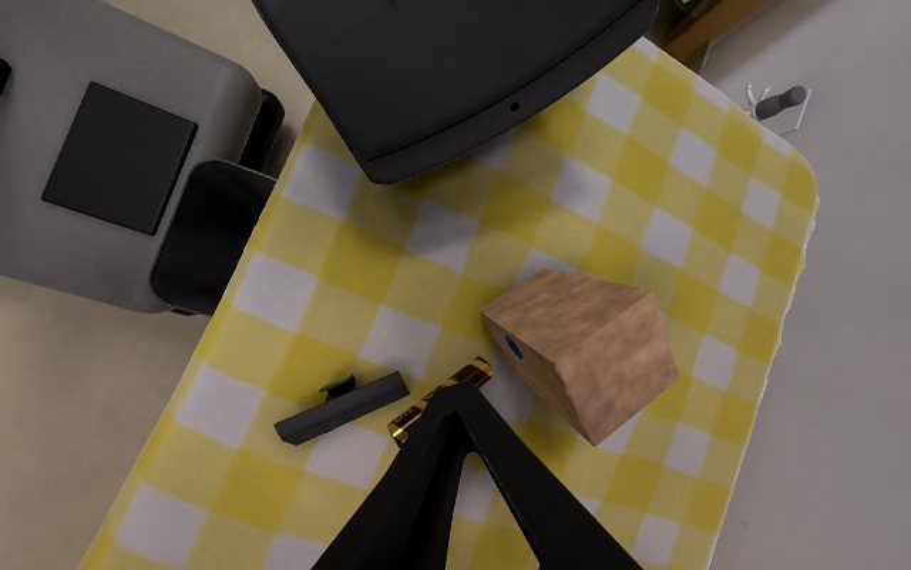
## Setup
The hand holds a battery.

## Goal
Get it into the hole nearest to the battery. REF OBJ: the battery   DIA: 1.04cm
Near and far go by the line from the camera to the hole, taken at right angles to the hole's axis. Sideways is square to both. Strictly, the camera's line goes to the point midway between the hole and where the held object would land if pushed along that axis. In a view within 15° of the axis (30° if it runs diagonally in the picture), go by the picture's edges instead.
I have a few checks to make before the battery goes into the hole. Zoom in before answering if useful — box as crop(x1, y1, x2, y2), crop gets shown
crop(430, 290, 580, 440)
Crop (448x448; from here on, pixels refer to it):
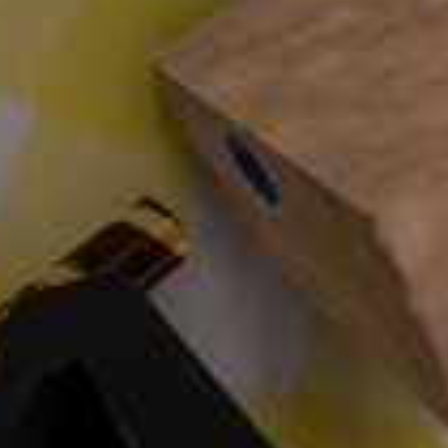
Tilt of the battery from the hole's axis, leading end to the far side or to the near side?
far side
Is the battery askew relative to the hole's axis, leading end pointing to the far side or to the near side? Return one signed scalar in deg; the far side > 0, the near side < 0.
12
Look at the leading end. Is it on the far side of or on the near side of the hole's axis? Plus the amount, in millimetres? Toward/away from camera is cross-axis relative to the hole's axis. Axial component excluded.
Hard to tell from this view: probably between 4.0 mm to the near side and 8.0 mm to the far side. I'd look again from closer, or from another side.
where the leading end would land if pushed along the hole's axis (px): (248, 169)
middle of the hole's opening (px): (251, 168)
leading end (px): (175, 220)
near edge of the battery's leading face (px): (184, 213)
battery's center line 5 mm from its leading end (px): (147, 242)
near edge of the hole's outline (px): (258, 163)
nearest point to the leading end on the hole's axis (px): (176, 220)
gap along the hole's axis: 12.6 mm
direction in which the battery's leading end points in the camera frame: [0.79, -0.49, 0.36]
